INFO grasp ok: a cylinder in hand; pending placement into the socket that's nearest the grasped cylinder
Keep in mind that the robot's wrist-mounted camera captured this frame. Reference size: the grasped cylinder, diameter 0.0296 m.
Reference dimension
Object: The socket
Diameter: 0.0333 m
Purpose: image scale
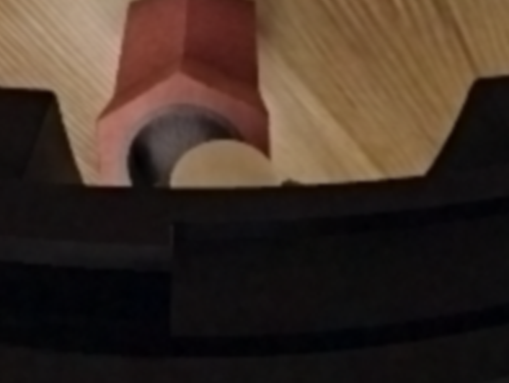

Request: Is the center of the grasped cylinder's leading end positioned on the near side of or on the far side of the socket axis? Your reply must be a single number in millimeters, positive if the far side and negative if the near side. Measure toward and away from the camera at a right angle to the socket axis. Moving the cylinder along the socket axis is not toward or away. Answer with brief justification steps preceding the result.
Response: Leading end at [224, 188], socket at [184, 166]
Gap along the axis ≈ 12.5 mm
Pushed straight in, it lands at [223, 173]
Its miss has a component of 6.4 px to the far side
Scale that way ≈ 3.24 px/mm
Offset = 6.4 / 3.24 = 2.0 mm
Answer: 2.0
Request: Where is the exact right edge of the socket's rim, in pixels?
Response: [243, 167]
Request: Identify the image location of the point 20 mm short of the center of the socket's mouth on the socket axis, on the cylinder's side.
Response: [182, 190]
